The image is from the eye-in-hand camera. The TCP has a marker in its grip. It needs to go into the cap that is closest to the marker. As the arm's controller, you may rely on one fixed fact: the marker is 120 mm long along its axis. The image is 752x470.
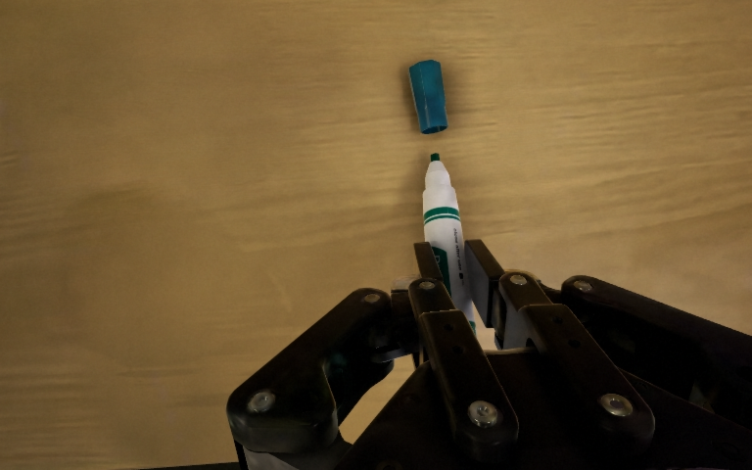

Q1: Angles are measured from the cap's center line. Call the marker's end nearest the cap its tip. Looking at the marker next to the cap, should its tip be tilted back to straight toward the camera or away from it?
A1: Its tip should be tilted back toward the camera.

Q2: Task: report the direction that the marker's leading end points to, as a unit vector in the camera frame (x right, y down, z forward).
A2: [-0.02, -0.91, 0.42]

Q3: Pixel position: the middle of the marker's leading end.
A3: [435, 152]

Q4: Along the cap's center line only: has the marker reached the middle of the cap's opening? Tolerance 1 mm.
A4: no

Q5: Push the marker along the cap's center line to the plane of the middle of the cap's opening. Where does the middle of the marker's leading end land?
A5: [431, 130]

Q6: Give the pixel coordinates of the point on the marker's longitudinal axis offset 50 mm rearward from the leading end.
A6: [444, 241]

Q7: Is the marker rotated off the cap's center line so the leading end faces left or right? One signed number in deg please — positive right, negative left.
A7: 3

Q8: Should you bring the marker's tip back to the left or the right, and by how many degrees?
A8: The left, 3°

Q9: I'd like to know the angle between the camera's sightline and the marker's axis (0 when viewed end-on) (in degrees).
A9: 54 deg

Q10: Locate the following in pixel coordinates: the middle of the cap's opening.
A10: [434, 129]

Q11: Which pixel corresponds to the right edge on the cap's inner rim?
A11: [447, 127]

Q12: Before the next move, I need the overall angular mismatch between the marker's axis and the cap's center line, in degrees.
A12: 26 deg
